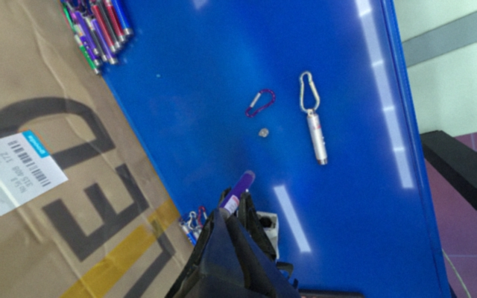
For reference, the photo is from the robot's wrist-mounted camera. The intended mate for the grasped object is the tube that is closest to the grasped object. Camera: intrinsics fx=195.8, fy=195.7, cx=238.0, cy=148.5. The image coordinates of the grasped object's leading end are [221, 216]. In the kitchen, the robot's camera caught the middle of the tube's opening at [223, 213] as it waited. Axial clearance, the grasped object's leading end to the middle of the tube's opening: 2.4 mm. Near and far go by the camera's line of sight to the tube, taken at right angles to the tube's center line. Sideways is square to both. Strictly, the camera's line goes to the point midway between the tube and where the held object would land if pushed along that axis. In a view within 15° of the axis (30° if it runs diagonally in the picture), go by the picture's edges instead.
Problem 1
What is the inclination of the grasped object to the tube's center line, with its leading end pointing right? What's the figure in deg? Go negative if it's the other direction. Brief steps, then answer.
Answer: Leading end at [221, 216]
10 mm back along its center line: [221, 226]
If it were straight, that would be at [215, 225]
The difference has a component of 5.4 px right
At about 1.38 px/mm, that's 5.4 / 1.38 = 3.9 mm
Its rear end leans asin(3.9 / 10) = 23° that way, so its leading end points left
Answer: -23
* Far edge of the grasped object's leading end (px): [219, 219]
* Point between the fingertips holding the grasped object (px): [221, 217]
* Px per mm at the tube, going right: 1.3
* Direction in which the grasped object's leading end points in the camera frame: [-0.05, -0.44, 0.90]
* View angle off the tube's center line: 50°
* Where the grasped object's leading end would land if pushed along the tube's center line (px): [223, 214]
